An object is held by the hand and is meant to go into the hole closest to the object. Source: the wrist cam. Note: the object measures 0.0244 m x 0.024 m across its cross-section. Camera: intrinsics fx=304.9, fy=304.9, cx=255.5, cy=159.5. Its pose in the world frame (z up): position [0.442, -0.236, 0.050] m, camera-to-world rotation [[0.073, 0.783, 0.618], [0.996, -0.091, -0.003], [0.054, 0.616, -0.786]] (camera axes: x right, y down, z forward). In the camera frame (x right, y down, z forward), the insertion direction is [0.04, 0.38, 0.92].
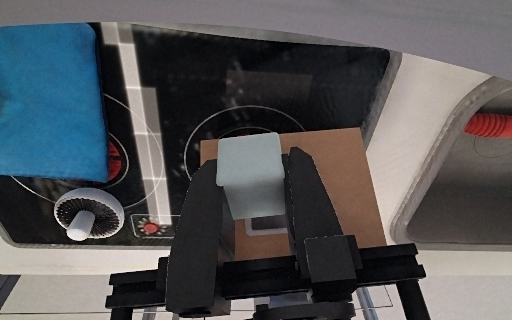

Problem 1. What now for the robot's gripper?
Swing the object's rear end 4.7° right and 21.0° down in the image, pivoting on its leading end. Shift the object 9 mm right and 4 mm up in the image. Then slide it straight in.
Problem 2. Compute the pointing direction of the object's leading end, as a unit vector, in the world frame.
[0.99, 0.05, -0.13]
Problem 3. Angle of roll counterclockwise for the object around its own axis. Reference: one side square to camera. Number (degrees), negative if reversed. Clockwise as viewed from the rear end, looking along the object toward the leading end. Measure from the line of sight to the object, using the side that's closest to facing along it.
-5.9
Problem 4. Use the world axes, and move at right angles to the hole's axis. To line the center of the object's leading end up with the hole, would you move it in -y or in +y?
+y
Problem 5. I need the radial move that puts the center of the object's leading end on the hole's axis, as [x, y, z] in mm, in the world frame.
[-1.7, 9.4, -3.1]
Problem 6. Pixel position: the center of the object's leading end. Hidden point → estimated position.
(256, 194)
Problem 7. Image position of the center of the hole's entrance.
(276, 201)
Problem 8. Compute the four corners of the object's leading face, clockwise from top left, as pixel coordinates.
(228, 176), (281, 170), (287, 215), (228, 221)
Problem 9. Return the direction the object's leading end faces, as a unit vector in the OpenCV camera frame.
[0.12, 0.69, 0.72]
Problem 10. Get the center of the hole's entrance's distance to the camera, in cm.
15.8 cm
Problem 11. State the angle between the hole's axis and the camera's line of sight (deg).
15.0
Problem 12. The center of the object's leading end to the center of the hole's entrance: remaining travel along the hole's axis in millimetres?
Unclear when looking along the axis: about 22 to 39 mm. A side view would settle it.
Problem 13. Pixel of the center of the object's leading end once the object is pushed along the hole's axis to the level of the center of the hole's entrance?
(258, 209)
